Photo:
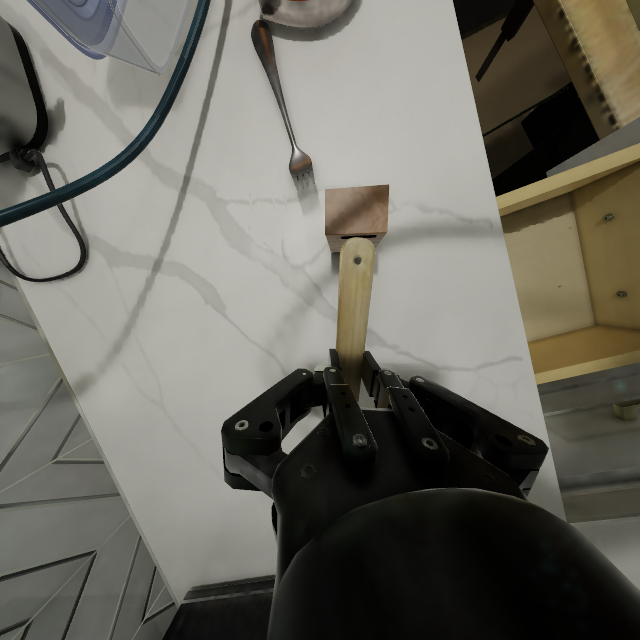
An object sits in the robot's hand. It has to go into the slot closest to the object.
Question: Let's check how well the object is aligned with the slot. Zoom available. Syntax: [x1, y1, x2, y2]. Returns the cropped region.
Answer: [270, 220, 410, 360]
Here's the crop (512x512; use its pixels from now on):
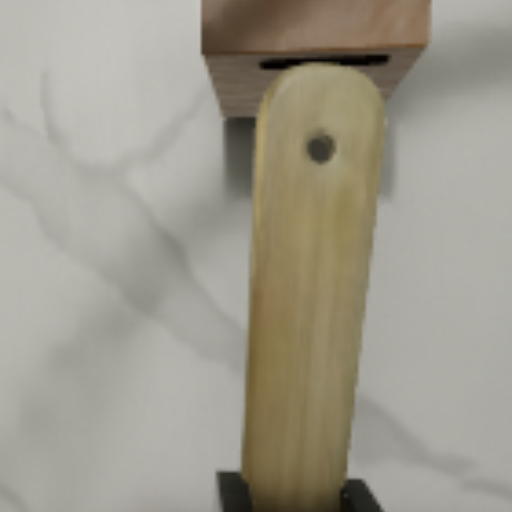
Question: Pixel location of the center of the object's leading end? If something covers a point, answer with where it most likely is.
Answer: (325, 65)
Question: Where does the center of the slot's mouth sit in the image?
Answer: (323, 62)
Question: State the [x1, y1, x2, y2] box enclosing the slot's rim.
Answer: [258, 55, 390, 69]
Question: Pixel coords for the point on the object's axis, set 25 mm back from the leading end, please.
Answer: (315, 183)
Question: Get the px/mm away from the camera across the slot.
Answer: 1.2
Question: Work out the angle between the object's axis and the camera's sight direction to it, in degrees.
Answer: 75
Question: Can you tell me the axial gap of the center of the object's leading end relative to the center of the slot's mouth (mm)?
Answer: 4
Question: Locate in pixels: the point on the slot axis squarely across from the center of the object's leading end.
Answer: (323, 79)
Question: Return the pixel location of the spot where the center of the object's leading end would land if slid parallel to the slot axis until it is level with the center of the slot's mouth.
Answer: (326, 46)
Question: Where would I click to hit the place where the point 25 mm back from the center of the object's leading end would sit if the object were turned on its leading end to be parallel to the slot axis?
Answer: (323, 183)
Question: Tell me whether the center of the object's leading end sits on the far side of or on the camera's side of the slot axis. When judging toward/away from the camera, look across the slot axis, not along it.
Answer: Camera's side
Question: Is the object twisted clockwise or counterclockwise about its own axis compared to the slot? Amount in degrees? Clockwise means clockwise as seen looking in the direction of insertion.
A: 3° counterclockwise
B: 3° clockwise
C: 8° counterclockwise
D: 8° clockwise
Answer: D
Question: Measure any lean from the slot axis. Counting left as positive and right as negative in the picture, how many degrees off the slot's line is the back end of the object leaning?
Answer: 4°
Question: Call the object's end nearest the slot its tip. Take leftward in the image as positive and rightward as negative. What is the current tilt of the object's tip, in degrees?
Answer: -4°
